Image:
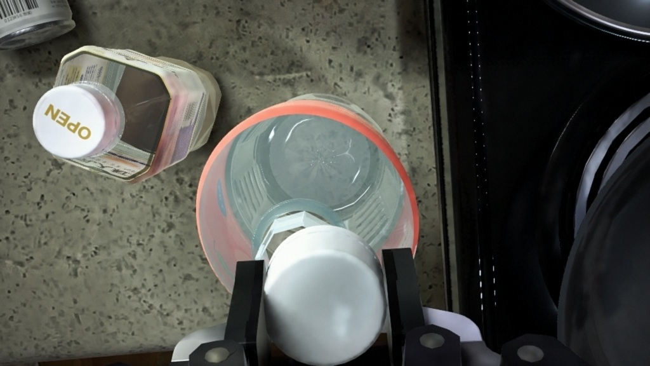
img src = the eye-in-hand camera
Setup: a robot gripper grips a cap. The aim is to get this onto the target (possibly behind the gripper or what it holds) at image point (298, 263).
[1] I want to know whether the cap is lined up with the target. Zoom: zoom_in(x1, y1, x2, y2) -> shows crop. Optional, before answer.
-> zoom_in(210, 126, 450, 366)
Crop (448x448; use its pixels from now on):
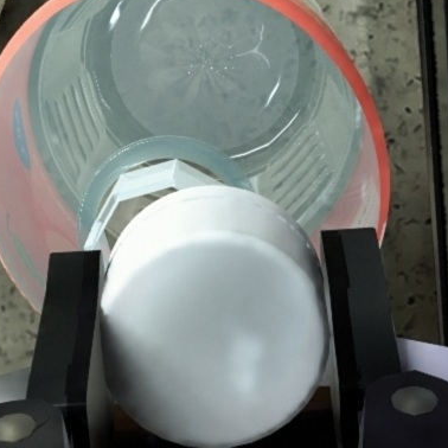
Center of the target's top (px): (164, 256)
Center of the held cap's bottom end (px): (214, 289)
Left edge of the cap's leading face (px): (105, 289)
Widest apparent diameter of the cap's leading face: 218 px
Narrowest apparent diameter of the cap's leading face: 205 px
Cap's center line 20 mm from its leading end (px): (210, 342)
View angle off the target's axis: 14.2°
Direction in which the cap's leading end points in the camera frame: [0.03, -0.21, 0.98]
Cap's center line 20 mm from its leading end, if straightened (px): (212, 331)
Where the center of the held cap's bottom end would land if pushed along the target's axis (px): (215, 247)

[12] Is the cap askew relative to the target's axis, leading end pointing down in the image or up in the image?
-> Up

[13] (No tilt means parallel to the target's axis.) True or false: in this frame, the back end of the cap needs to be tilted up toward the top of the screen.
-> True

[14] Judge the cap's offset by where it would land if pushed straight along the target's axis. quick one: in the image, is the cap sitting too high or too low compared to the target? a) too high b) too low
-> a

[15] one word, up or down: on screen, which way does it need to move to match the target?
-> down
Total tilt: 4.5°
